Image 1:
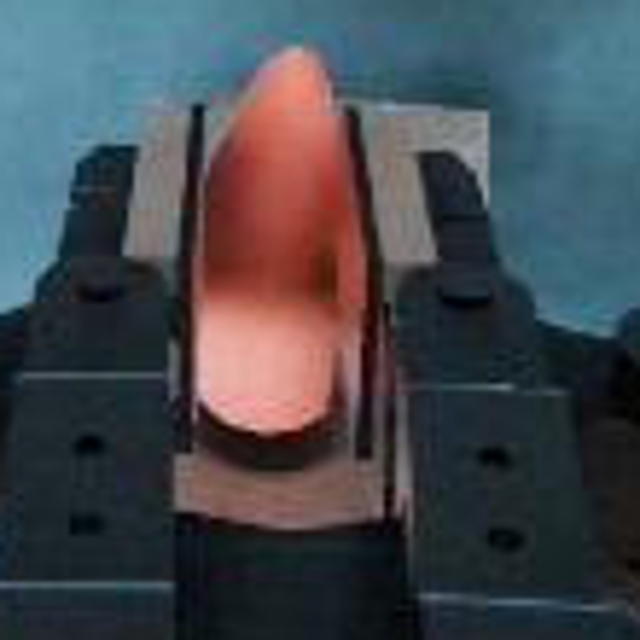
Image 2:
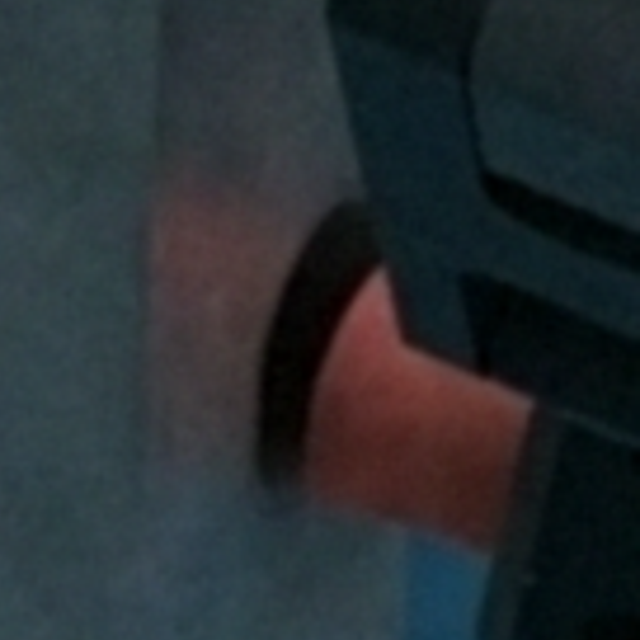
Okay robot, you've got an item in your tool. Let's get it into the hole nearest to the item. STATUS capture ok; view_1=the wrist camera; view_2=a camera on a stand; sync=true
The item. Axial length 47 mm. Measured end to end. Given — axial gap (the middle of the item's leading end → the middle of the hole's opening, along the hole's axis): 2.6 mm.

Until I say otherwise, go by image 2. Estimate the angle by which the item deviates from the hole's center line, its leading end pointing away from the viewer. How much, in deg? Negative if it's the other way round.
-1
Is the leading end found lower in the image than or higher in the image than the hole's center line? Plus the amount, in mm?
Lower, 1.5 mm
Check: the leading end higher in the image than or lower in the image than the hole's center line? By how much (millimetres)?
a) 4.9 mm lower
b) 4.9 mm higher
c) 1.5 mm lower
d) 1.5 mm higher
c
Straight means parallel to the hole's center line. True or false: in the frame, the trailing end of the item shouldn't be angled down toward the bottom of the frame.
True
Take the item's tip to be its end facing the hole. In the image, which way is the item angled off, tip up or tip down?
Tip up
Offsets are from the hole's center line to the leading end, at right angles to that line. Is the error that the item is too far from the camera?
Yes
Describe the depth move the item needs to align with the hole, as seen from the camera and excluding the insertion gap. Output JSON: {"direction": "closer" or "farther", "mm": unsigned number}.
{"direction": "closer", "mm": 1.4}
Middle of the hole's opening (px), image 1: [265, 414]
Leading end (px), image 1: [265, 385]
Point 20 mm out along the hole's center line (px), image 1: [269, 286]
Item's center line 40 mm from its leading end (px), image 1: [282, 99]
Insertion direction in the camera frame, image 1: [0.03, 0.80, 0.60]
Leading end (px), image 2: [362, 381]
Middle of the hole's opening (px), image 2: [322, 342]
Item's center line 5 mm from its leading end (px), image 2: [439, 407]
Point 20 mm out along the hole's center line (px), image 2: [636, 432]
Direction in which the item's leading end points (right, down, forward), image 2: [-0.84, -0.33, 0.43]
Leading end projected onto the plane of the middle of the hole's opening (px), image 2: [322, 369]
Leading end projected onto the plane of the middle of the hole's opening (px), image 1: [265, 401]
